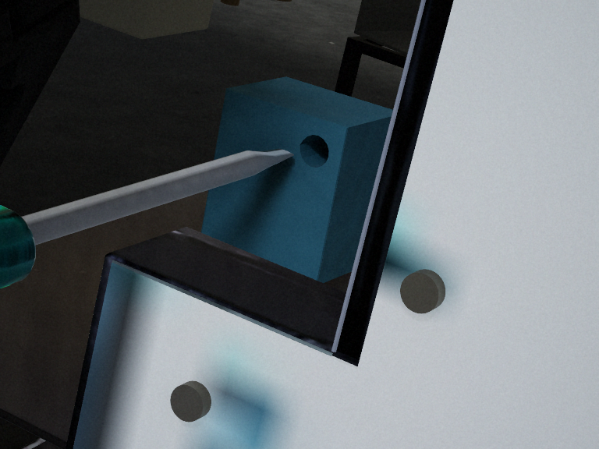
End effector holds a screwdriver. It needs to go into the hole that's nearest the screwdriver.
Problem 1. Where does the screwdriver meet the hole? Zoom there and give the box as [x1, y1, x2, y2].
[230, 100, 350, 220]
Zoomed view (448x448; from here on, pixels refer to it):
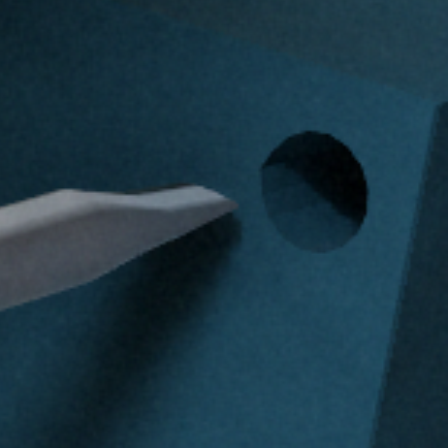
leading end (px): [209, 194]
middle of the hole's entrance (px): [313, 191]
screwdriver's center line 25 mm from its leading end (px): [45, 240]
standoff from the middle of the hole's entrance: 3.1 mm
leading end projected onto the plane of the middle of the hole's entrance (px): [228, 189]
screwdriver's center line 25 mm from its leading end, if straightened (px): [47, 238]
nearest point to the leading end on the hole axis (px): [294, 196]
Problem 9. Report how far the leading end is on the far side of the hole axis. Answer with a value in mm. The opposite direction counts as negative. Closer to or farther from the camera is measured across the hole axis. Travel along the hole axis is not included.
7.7
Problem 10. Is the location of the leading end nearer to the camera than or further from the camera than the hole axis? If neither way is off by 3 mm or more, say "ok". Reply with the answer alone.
further
